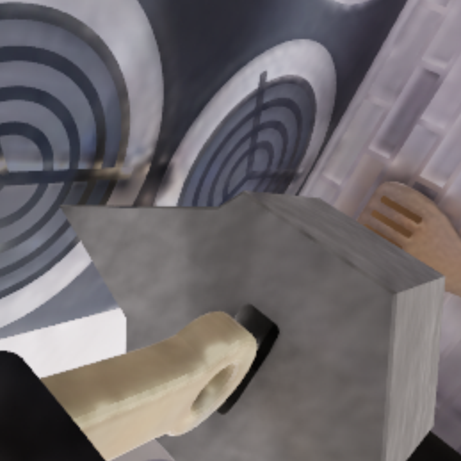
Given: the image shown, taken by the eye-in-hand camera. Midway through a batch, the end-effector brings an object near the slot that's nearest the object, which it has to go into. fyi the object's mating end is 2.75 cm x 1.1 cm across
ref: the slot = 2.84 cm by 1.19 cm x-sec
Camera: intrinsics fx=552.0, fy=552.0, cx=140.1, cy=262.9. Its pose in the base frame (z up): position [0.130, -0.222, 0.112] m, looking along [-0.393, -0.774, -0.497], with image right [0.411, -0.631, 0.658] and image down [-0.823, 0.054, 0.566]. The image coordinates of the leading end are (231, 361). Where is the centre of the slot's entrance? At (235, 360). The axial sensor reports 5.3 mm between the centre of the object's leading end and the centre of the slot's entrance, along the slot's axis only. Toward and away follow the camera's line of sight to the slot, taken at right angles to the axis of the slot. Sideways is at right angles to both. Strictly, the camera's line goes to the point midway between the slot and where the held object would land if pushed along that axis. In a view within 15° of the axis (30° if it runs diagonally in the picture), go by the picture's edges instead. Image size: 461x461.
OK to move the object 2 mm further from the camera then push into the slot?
Yes. It's already straight, so go ahead.
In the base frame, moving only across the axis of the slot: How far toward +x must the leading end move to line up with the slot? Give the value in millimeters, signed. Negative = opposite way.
-2
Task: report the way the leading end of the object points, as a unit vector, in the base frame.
[0.00, -1.00, 0.02]
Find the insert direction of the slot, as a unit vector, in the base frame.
[0.00, -1.00, 0.00]
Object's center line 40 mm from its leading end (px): (114, 402)
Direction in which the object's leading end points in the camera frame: [0.65, -0.05, 0.76]
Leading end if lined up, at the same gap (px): (223, 364)
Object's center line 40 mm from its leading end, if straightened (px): (117, 404)
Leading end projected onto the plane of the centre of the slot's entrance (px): (242, 356)
